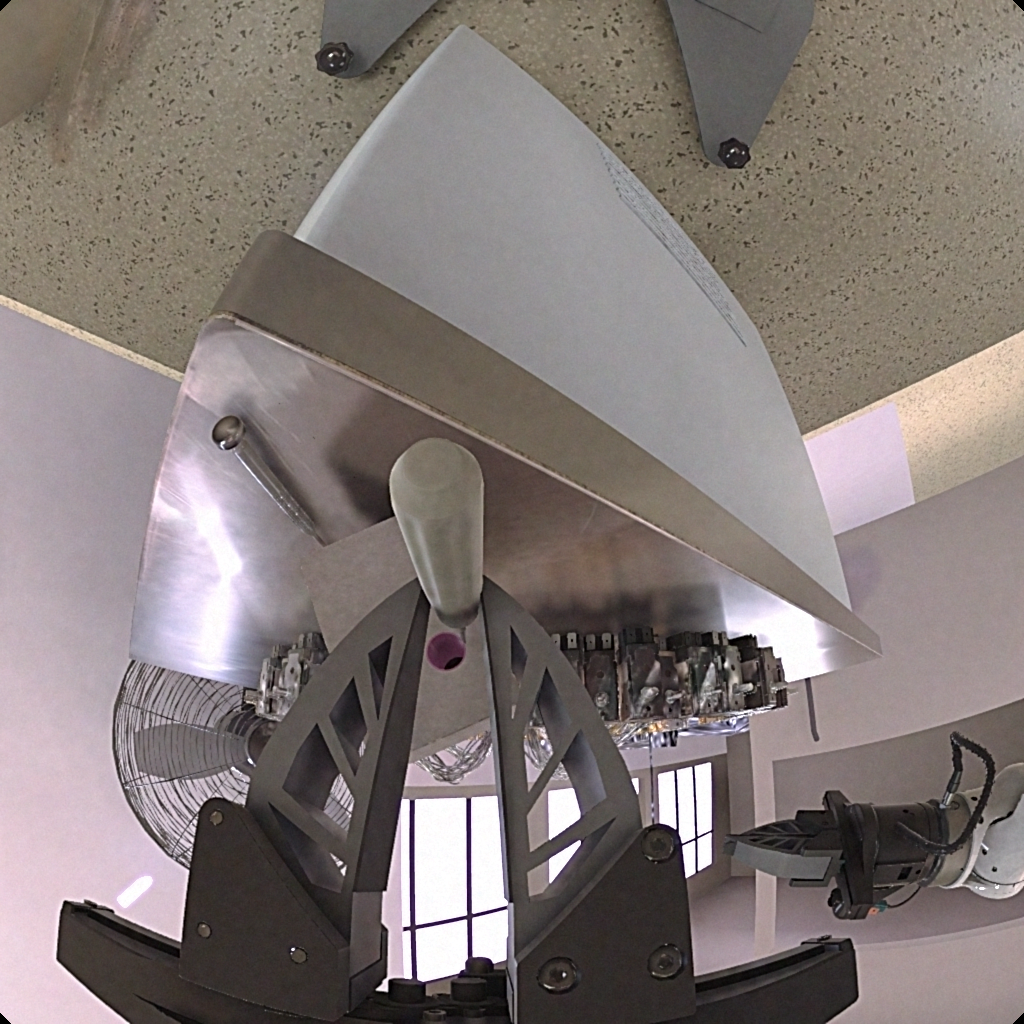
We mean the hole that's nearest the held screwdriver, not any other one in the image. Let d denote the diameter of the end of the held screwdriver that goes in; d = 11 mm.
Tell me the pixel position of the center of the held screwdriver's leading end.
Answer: [463, 642]

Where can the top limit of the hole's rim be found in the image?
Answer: [446, 633]

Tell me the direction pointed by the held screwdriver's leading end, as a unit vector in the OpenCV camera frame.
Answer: [-0.05, 0.48, 0.88]

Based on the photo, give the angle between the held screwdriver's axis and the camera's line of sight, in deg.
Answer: 14

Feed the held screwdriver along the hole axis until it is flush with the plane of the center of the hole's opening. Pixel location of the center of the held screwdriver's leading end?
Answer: [464, 643]

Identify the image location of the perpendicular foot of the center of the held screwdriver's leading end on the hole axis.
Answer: [445, 650]

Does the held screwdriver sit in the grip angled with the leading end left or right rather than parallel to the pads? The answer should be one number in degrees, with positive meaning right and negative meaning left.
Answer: 0

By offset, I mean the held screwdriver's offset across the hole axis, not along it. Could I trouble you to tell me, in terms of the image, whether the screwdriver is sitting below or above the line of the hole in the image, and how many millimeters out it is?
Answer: Above, 2.8 mm

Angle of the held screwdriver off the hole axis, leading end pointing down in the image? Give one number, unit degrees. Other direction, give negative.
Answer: 1

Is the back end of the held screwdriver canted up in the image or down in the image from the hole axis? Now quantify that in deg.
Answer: 1° up

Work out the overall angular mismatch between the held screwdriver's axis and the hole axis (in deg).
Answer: 3
